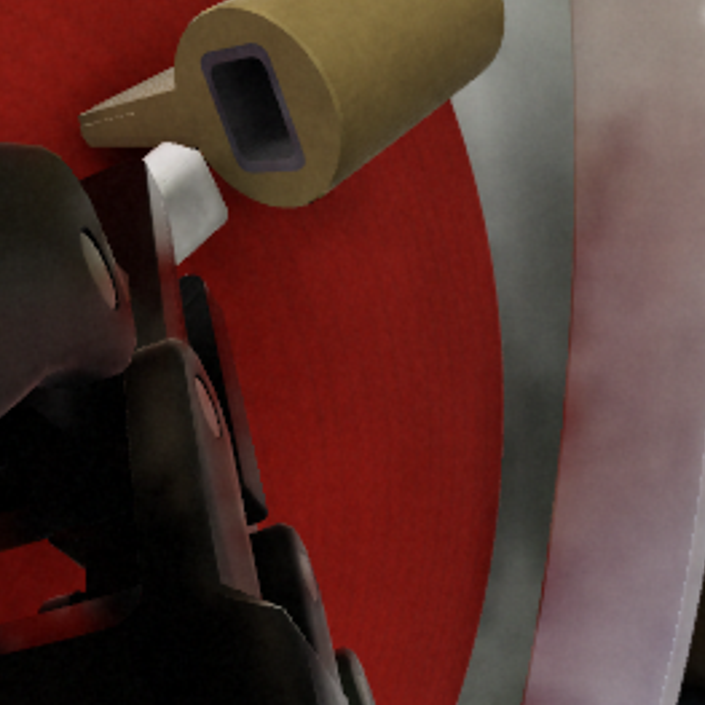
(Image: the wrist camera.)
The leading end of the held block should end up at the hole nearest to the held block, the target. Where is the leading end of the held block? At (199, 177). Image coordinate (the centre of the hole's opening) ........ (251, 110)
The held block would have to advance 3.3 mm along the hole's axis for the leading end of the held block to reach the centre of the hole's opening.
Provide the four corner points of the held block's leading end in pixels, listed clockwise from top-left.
(163, 136), (203, 147), (236, 218), (197, 204)

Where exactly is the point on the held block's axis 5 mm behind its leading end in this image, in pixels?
(173, 200)

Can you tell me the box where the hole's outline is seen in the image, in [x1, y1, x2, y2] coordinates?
[206, 55, 297, 161]

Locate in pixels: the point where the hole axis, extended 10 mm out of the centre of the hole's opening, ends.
(196, 143)

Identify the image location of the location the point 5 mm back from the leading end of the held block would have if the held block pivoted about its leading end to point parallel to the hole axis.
(173, 193)

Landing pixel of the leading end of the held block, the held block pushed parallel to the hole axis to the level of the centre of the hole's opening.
(216, 166)

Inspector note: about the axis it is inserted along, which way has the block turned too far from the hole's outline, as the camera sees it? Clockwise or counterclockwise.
clockwise

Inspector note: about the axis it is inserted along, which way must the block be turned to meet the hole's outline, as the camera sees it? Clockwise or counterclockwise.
counterclockwise

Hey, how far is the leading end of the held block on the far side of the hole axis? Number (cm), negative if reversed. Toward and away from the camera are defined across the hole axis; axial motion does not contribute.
1.2

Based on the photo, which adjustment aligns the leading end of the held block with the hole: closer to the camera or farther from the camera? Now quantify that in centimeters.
1.2 cm closer

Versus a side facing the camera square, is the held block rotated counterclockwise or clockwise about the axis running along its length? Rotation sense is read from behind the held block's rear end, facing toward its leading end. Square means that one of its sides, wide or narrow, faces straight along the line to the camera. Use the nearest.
Clockwise

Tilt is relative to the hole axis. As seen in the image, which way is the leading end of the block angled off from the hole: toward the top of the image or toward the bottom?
top

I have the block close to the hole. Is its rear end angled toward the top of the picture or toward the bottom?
Bottom

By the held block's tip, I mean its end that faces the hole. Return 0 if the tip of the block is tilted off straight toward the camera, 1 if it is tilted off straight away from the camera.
0

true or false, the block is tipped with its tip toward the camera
true

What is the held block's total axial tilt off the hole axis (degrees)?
14
